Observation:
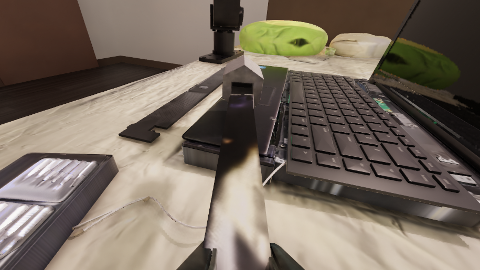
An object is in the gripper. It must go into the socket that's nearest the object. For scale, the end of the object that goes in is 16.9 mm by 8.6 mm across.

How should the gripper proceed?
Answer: Twist the object 7° clockwise, as seen from its back end. Then push it straight in.
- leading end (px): (242, 100)
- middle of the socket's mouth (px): (242, 88)
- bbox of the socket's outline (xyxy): [230, 81, 254, 95]
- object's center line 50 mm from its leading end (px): (240, 140)
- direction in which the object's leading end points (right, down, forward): [0.05, -0.57, 0.82]
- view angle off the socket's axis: 18°
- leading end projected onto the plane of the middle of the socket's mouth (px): (242, 88)
